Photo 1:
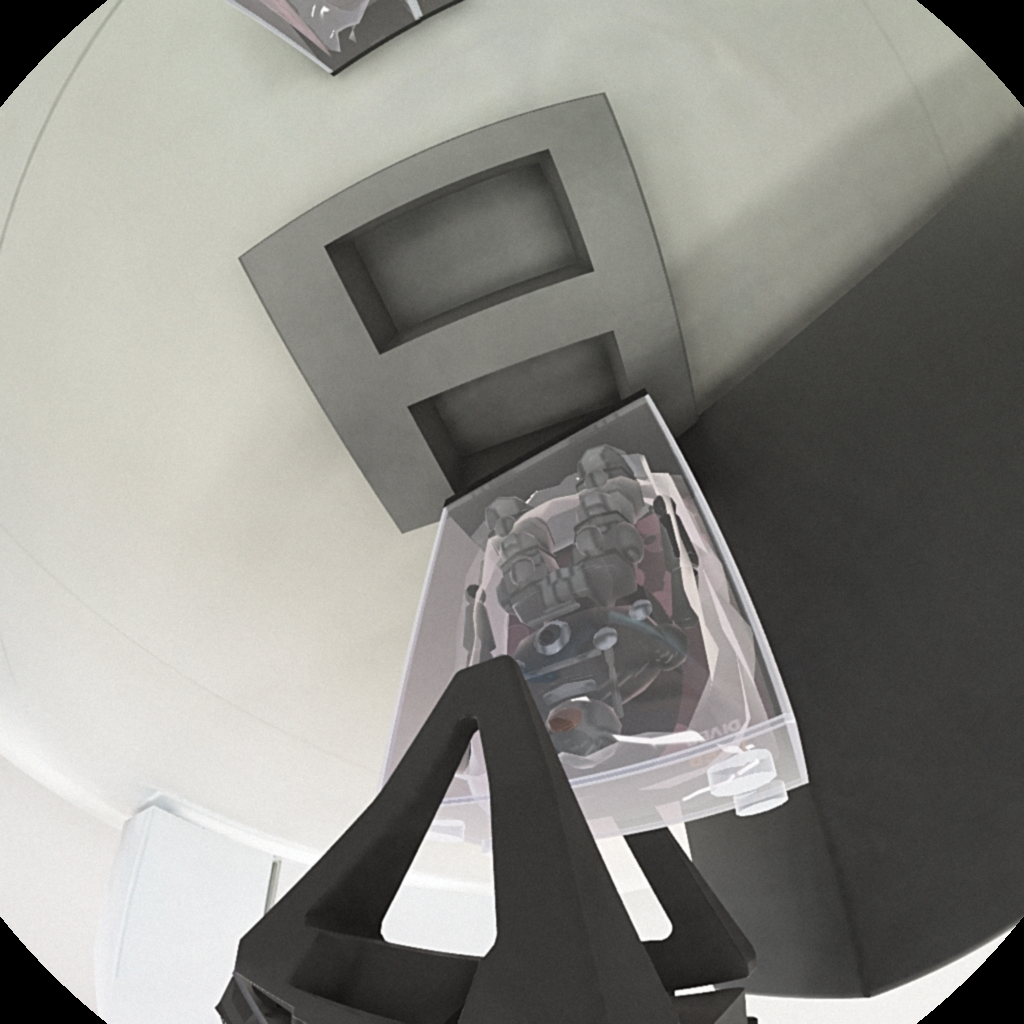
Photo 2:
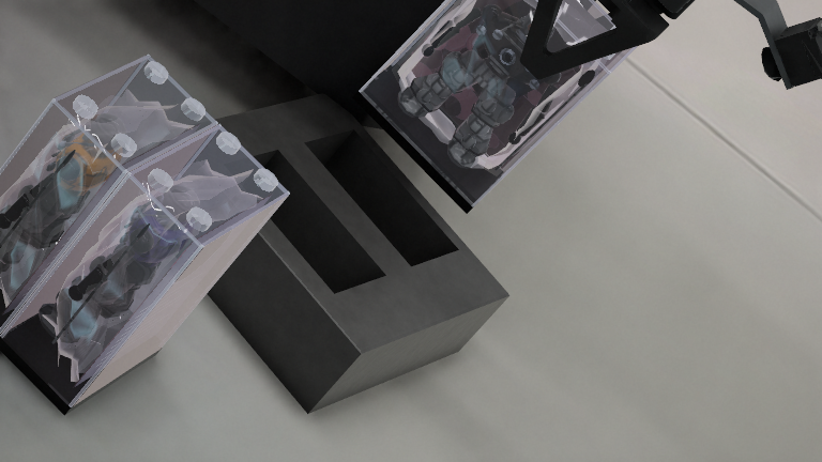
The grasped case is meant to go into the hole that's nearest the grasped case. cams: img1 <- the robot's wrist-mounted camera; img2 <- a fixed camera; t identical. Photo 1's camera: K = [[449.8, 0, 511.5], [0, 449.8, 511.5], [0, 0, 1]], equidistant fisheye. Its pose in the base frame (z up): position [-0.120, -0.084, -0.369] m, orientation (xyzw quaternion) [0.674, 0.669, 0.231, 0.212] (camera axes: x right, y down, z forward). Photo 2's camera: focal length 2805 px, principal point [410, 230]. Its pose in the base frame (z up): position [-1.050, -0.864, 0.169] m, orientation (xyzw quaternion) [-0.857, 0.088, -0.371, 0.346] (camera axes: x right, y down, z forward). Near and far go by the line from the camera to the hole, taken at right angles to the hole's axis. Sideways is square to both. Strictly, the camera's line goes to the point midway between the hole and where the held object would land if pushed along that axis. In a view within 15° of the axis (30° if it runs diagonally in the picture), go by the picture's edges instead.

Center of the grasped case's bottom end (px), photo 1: [571, 492]
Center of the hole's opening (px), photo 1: [528, 419]
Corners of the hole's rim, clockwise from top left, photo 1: [406, 406], [613, 330], [642, 435], [456, 497]
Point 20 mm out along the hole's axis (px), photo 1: [531, 441]
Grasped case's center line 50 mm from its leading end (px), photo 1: [581, 590]
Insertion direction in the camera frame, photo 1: [-0.03, -0.59, 0.80]
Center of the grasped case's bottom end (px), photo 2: [425, 141]
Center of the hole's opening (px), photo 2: [382, 196]
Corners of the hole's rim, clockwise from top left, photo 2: [303, 142], [354, 129], [459, 249], [411, 266]
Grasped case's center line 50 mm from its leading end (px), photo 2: [485, 80]
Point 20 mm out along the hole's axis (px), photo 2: [404, 171]
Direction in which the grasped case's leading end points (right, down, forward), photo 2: [-0.61, 0.60, 0.51]
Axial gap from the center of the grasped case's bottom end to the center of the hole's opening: 3.03 cm
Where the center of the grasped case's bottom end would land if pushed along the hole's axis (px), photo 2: [392, 179]
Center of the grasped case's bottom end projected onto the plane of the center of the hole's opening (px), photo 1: [561, 452]
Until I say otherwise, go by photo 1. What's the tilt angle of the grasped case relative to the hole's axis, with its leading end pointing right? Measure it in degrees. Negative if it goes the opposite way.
4
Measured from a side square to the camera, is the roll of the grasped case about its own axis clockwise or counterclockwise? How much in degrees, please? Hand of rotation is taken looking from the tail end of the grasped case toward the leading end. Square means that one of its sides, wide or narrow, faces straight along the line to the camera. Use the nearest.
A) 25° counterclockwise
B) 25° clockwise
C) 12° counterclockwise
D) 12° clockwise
A
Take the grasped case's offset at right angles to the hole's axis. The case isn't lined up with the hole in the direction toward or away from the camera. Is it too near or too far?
Too far
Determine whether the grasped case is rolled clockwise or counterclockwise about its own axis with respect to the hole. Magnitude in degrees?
Counterclockwise, 13°
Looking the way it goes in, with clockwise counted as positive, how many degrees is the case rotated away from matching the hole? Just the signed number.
-13
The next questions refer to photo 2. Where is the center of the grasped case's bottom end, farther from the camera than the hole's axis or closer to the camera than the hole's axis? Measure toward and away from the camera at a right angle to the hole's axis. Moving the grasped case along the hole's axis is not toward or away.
Farther
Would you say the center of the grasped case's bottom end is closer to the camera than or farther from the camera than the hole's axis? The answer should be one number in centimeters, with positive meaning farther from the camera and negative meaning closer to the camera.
2.14
